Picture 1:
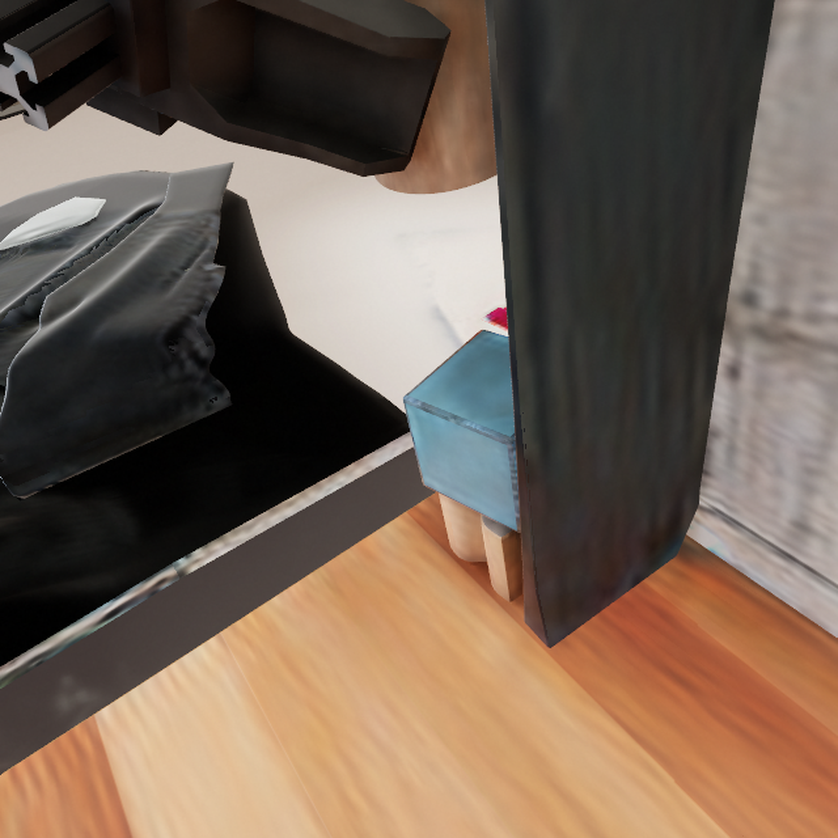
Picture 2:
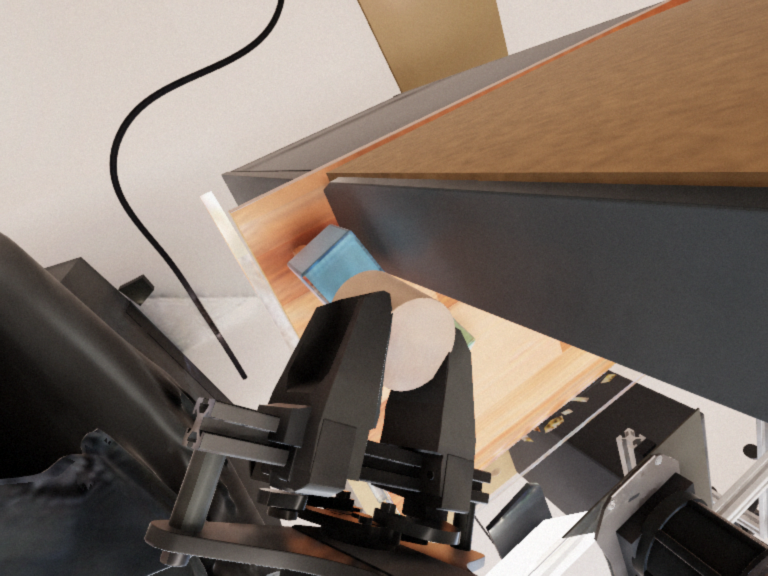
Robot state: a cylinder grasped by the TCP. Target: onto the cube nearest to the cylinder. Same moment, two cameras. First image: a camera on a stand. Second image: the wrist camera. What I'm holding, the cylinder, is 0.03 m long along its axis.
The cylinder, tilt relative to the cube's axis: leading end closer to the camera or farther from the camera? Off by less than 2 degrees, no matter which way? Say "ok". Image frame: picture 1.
Farther
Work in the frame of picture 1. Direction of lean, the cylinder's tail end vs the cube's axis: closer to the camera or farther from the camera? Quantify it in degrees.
Closer, 5 degrees
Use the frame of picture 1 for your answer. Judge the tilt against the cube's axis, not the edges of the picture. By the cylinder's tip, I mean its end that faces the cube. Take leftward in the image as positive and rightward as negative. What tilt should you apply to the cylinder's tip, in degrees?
3°
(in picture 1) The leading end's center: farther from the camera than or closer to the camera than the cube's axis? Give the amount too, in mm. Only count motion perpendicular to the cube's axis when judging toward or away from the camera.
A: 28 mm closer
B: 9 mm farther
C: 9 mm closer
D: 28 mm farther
B
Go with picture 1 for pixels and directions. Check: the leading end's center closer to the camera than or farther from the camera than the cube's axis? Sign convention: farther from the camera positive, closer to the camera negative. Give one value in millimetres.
9
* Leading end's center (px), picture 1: [450, 152]
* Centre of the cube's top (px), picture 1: [495, 378]
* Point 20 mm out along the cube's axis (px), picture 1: [485, 298]
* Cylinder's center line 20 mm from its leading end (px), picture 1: [426, 35]
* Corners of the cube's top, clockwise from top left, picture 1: [398, 396], [480, 325], [592, 359], [513, 444]
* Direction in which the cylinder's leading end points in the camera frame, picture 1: [0.23, 0.68, 0.70]
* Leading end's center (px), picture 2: [367, 310]
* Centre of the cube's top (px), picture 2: [347, 276]
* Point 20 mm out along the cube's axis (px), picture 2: [364, 287]
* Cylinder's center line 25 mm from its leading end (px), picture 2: [406, 339]
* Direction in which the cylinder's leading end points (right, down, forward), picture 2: [-0.49, -0.30, 0.82]
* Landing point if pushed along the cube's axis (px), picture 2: [326, 281]
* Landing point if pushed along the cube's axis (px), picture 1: [478, 356]
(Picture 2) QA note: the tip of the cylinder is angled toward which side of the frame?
Left
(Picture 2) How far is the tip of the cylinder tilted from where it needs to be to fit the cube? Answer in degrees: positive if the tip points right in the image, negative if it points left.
-4°
